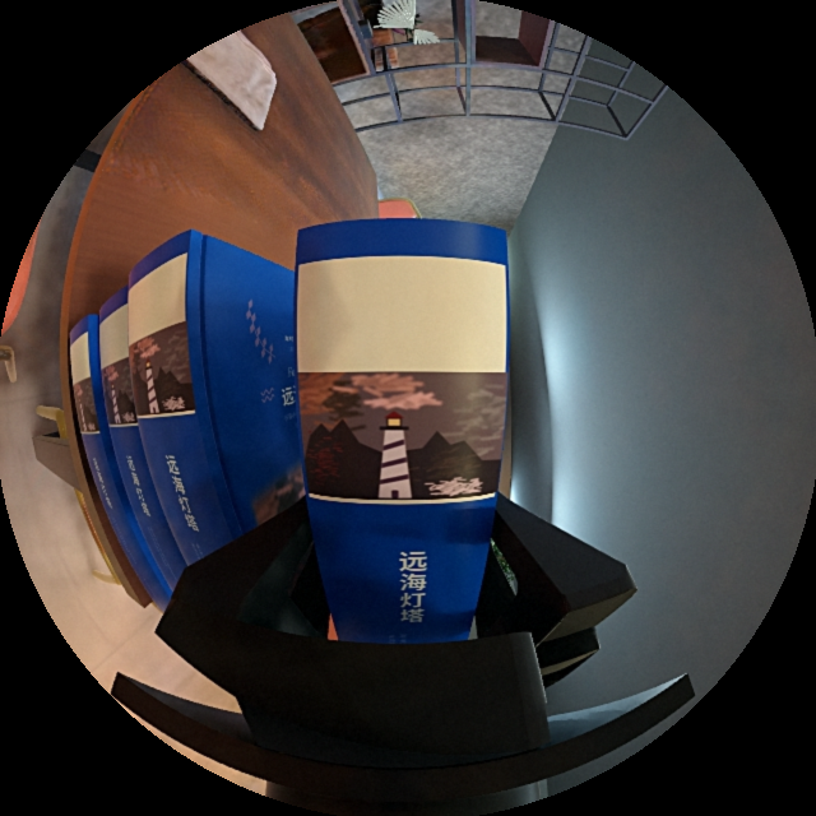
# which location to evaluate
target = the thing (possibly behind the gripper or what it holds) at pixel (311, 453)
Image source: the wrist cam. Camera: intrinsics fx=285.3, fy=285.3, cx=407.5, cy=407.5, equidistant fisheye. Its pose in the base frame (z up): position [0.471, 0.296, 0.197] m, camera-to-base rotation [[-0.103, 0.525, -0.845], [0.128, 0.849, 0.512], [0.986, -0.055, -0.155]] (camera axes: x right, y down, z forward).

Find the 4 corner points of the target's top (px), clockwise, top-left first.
[190, 227], [340, 293], [369, 530], [302, 669]

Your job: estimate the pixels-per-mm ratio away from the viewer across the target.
0.8

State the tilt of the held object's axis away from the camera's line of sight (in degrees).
81 deg

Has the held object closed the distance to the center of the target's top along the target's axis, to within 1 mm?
no

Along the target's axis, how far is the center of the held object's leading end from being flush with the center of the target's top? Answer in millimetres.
28 mm

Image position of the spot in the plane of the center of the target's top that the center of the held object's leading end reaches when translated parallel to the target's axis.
[312, 491]

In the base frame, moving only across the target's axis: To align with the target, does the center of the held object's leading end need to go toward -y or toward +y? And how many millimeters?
-y, 17 mm

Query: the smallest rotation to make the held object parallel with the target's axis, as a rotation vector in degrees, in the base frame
[8, 7, 0]

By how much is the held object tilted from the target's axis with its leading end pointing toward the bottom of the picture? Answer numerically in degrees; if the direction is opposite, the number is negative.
-1

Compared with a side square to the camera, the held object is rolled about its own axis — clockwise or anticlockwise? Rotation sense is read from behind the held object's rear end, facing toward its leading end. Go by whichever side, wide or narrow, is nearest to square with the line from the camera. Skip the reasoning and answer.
anticlockwise

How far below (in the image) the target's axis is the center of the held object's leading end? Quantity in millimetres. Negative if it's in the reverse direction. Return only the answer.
+22

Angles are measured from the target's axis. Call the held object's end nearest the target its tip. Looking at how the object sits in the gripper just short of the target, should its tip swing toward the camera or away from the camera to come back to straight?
Its tip should swing 10° away from the camera.

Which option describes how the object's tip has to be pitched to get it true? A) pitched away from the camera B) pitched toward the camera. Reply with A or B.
A

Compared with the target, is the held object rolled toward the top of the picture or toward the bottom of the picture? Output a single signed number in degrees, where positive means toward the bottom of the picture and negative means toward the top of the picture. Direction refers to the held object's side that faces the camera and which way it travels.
+1

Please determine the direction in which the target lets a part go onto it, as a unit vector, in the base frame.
[0.00, 0.00, -1.00]

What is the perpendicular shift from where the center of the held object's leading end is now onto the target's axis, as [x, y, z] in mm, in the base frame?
[-15.0, -16.8, 0.0]
